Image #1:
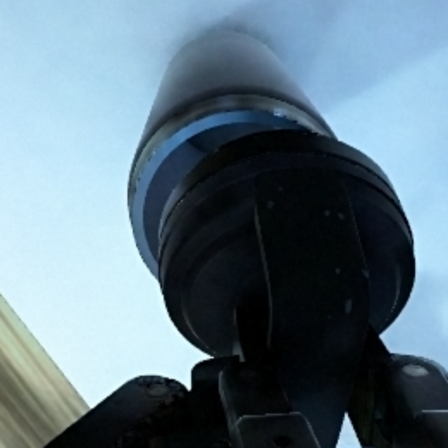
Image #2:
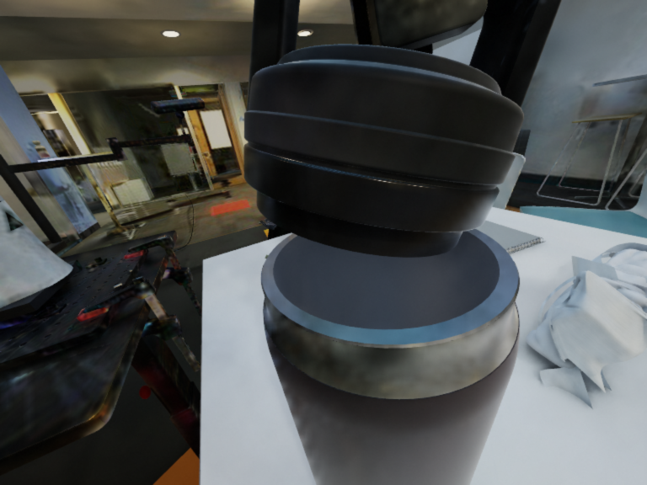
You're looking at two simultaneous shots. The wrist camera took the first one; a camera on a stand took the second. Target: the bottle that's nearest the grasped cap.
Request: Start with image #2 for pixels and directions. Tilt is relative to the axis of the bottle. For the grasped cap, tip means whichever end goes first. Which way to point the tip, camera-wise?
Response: Away from the camera.
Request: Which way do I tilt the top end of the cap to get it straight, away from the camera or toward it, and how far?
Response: Toward the camera, 3 degrees
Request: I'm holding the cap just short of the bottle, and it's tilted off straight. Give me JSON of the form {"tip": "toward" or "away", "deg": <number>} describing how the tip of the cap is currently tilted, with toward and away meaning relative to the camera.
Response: {"tip": "toward", "deg": 3}
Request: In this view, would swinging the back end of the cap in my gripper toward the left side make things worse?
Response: No
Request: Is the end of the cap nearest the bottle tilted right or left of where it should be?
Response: left
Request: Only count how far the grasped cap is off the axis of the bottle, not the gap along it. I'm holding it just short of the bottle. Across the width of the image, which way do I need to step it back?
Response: To the right.
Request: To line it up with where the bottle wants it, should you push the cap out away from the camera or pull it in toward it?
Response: Pull in
